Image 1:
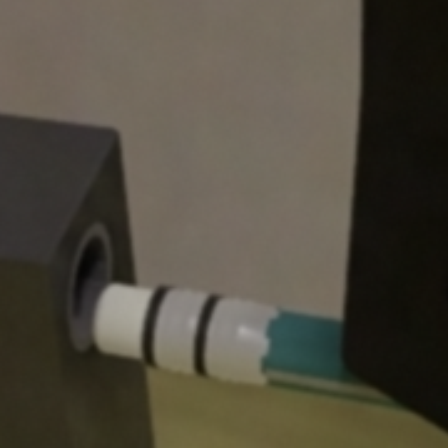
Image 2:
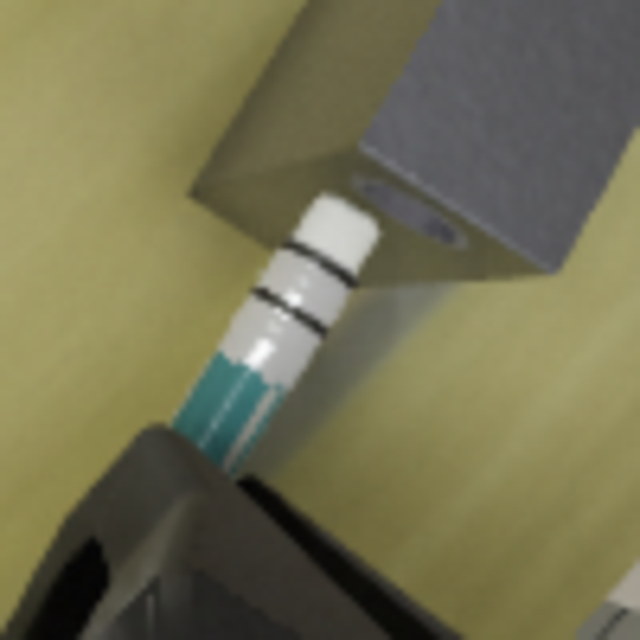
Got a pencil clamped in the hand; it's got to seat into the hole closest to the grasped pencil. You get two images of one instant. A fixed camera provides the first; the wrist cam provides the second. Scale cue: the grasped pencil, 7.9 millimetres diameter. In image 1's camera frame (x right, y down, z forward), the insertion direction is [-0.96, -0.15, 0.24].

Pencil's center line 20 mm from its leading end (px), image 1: (302, 352)
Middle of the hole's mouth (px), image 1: (90, 287)

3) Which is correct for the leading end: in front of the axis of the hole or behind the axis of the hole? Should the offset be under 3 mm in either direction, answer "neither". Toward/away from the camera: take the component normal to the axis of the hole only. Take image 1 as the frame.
In front

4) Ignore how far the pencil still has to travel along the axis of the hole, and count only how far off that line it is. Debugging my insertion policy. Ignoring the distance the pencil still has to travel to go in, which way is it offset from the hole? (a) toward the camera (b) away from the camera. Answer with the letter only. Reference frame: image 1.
a

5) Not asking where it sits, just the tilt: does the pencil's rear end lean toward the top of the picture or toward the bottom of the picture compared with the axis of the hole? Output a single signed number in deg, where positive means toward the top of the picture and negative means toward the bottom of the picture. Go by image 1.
-2

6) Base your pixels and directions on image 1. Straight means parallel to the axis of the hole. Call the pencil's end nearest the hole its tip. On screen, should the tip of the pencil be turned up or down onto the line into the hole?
down

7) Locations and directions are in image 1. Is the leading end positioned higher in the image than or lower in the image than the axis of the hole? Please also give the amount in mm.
Lower, 3 mm

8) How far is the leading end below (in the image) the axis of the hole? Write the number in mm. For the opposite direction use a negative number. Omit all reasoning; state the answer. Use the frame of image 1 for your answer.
3
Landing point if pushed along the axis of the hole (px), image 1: (72, 312)
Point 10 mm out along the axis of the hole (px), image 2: (354, 304)
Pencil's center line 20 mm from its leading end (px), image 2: (235, 398)

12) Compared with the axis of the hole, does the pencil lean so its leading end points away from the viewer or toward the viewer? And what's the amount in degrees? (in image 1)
Toward, 2°
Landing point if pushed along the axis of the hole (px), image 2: (368, 183)
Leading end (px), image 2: (351, 210)
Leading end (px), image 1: (102, 316)
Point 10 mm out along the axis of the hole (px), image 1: (188, 300)
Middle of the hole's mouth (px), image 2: (409, 212)

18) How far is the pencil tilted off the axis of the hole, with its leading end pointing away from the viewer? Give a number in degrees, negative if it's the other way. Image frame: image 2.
-3

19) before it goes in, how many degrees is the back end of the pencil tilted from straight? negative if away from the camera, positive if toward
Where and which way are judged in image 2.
-3°
